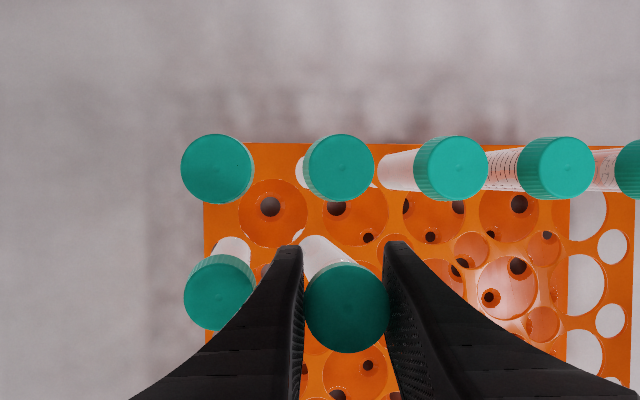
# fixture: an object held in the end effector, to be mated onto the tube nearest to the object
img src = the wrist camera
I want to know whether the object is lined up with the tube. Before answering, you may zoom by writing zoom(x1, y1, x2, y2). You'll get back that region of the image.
zoom(260, 230, 410, 380)
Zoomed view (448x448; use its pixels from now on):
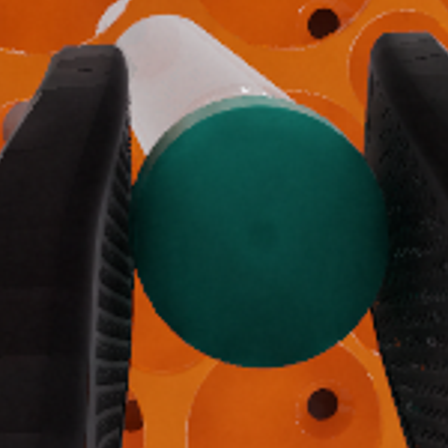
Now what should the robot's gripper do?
Tilt the object's back end 8° to the right and 11° toward the bottom of the picture, pivoting on its leading end. Move the object 3 mm to the right. Then guide it straight on.
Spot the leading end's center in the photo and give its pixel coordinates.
[253, 222]
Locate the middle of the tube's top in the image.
[243, 165]
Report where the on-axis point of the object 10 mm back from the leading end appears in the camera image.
[261, 234]
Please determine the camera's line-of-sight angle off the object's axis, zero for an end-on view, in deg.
6°
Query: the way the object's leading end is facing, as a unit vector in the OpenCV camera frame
[0.00, 0.14, 0.99]
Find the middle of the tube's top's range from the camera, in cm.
13.5 cm
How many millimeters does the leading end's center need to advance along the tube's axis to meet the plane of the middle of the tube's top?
20 mm
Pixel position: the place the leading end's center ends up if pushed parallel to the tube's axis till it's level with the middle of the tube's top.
[214, 166]
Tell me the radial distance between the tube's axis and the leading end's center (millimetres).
3 mm
